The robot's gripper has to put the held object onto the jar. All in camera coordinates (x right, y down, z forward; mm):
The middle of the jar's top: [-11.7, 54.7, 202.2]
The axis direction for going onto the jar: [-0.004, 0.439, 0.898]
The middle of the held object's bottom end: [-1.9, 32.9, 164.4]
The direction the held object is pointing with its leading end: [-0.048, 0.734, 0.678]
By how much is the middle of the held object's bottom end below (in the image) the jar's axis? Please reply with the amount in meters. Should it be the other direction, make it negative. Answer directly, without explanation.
-0.0030
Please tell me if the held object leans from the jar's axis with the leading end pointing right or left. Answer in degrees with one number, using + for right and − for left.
-3
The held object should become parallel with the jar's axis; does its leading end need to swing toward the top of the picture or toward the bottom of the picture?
up
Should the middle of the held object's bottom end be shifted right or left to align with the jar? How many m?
0.0096 m left
